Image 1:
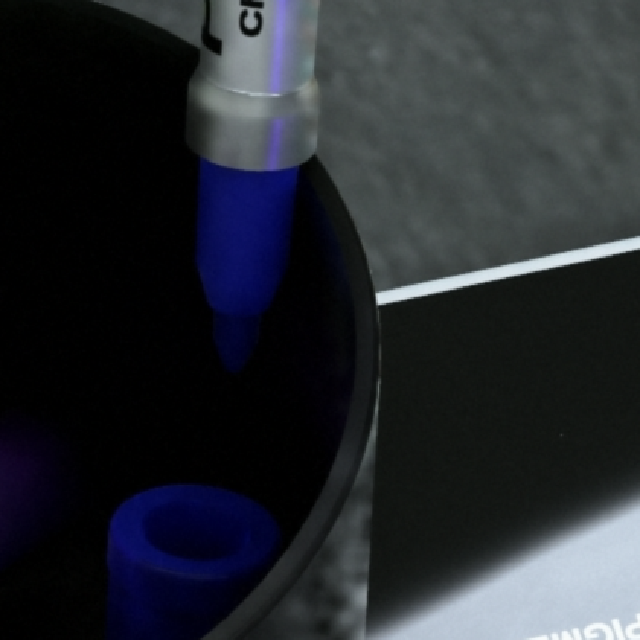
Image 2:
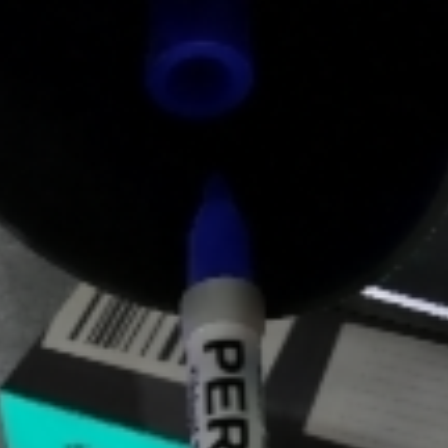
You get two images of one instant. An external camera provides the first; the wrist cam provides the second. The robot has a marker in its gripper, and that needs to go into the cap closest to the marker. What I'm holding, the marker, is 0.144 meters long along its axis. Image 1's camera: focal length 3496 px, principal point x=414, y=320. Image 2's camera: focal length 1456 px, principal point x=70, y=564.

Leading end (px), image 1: x=233, y=368
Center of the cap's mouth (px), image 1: x=196, y=529
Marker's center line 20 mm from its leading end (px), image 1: x=248, y=171
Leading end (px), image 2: x=215, y=175
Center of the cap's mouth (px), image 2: x=199, y=81
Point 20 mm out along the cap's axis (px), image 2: x=201, y=186
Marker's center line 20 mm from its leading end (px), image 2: x=221, y=285
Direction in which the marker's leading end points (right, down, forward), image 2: [0.01, -0.89, 0.45]
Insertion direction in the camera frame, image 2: [0.03, -0.89, 0.45]
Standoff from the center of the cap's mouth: 15.7 mm
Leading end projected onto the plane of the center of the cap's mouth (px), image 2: x=214, y=95
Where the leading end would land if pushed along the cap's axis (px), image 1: x=219, y=513

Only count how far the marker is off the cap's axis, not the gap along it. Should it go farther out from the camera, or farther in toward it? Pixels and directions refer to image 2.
Farther in toward the camera, 2.8 mm.

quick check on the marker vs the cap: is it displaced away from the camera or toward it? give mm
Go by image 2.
away from the camera, 2.8 mm

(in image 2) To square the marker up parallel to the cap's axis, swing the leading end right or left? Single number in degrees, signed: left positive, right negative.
-1

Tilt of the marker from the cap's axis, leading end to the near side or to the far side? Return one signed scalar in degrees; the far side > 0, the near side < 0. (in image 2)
0
